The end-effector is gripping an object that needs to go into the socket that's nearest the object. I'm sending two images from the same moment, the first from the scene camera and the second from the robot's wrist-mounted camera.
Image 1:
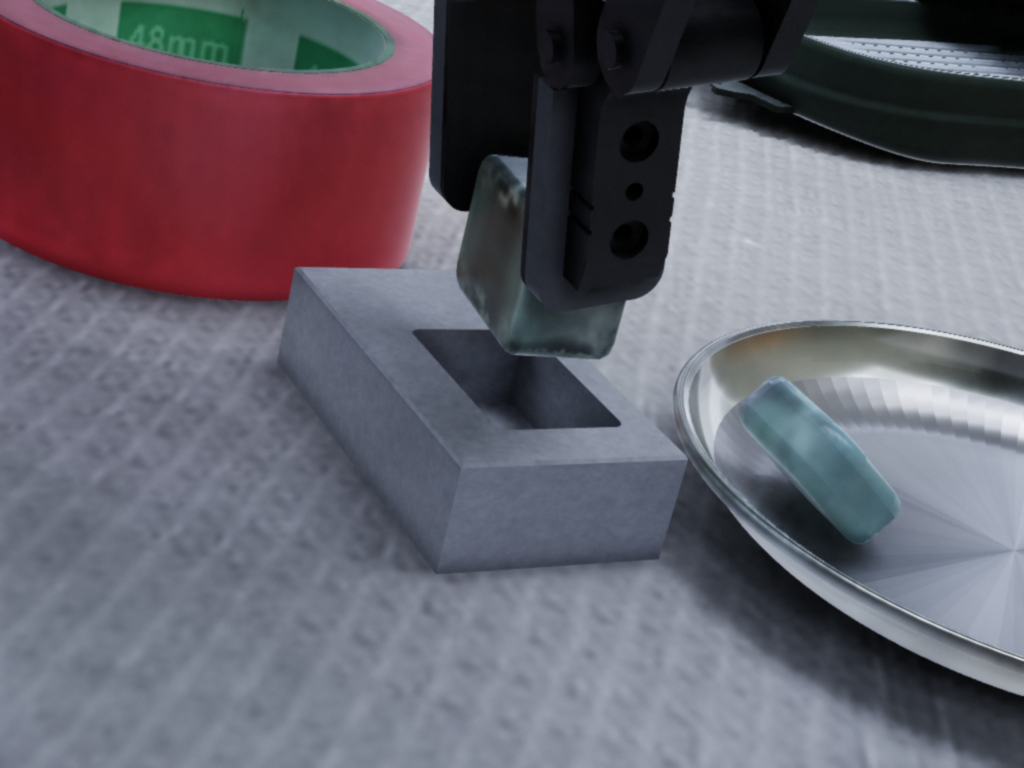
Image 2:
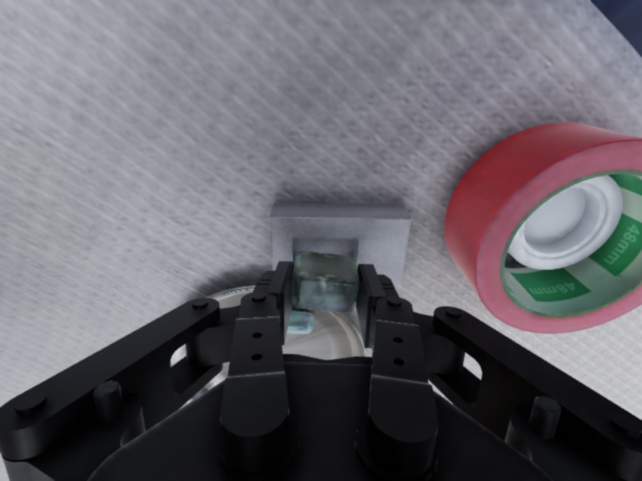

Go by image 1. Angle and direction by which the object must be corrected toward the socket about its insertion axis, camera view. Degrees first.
6.7° counterclockwise
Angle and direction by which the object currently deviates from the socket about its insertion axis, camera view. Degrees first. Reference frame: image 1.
6.7° clockwise
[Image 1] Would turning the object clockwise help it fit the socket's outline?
No.
